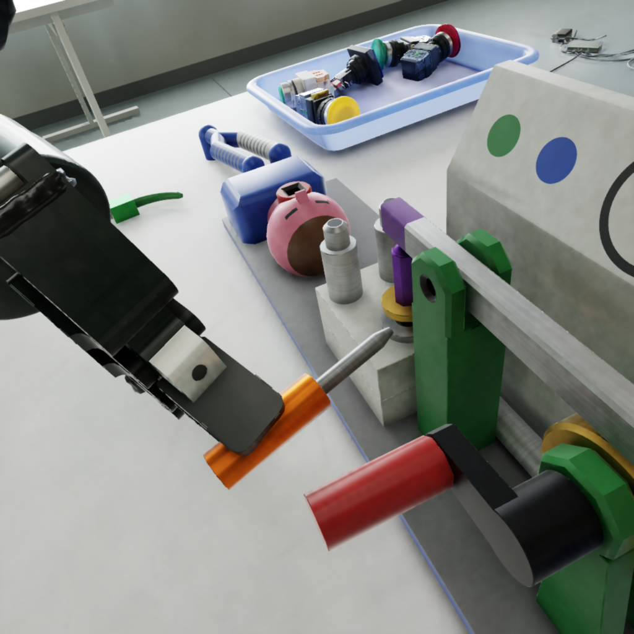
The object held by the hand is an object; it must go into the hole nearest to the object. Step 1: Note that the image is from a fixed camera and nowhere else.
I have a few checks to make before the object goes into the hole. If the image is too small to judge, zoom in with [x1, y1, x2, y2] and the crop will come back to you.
[300, 240, 470, 410]
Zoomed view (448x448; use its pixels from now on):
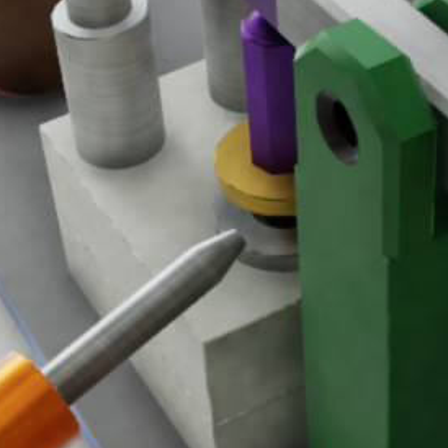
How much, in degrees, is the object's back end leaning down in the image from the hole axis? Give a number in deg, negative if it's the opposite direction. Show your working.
Leading end at [238, 237]
30 mm back along its center line: [66, 378]
If it were straight, that would be at [33, 325]
The difference has a component of 61.3 px down in the image
At about 7.86 px/mm, that's 61.3 / 7.86 = 7.8 mm
Its back end leans asin(7.8 / 30) = 15° that way, so its leading end points up in the image
=> 15
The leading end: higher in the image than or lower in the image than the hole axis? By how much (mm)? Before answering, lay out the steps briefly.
Leading end at [238, 237], hole at [336, 127]
Gap along the axis ≈ 16.5 mm
Pushed straight in, it lands at [346, 191]
Its miss has a component of 62.7 px down in the image
Scale that way ≈ 7.52 px/mm
Offset = 62.7 / 7.52 = 8.3 mm
=> Lower, 8.3 mm
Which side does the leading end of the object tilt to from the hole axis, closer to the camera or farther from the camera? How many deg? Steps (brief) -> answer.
If it were straight, the object would be seen about 72° from end-on
It's seen about 70° from end-on
Its back end leans 72 - 70 = 2° closer to the camera, so its leading end points farther from the camera
=> Farther, 2°
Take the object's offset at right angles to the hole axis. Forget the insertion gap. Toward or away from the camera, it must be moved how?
Toward the camera
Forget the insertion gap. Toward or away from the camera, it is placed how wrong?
Too far away from the camera
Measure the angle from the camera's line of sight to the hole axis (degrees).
66°
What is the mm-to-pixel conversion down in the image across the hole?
7.6
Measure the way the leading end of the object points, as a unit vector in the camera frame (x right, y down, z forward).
[0.77, -0.59, 0.25]
